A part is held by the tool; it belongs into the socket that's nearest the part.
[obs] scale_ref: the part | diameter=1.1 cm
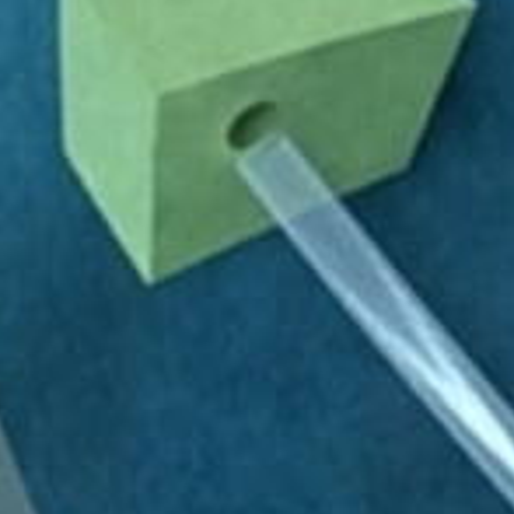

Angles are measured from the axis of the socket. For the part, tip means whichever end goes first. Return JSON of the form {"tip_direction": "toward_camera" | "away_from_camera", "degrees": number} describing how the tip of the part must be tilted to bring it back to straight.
{"tip_direction": "away_from_camera", "degrees": 14}

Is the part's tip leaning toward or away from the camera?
It's leaning toward the camera.

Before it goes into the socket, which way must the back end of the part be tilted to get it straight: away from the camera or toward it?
The back end must be tilted 14° toward the camera.

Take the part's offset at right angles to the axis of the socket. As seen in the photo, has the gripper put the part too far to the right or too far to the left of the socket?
It has put it too far to the left.

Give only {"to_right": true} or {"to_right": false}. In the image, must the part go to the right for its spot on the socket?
{"to_right": true}

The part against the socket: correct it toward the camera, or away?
toward the camera
